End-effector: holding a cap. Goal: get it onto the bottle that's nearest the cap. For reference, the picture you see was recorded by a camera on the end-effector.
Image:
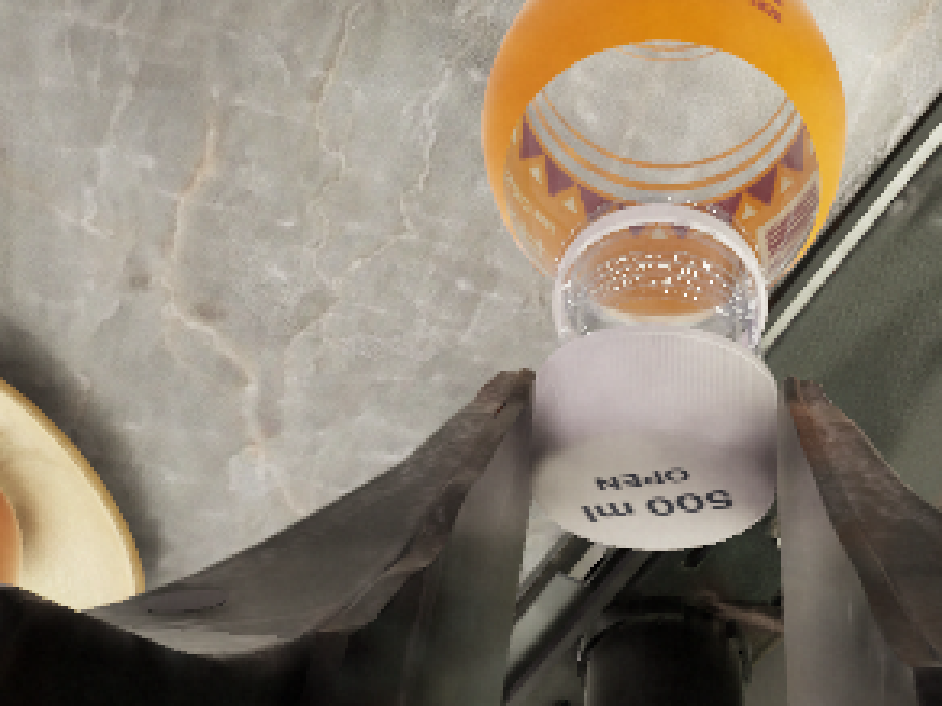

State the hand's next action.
Tilt the cap's tail end 17.1 degrees towards the camera, pivoting on its leading end. Then guide it straight on.
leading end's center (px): (655, 397)
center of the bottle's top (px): (655, 367)
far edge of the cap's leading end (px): (653, 461)
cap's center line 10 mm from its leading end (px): (653, 467)
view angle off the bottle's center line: 37.0 degrees
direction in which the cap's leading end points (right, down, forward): [0.02, -0.79, 0.61]
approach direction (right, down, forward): [0.02, -0.58, 0.81]
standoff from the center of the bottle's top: 6.6 mm
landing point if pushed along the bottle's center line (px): (656, 366)
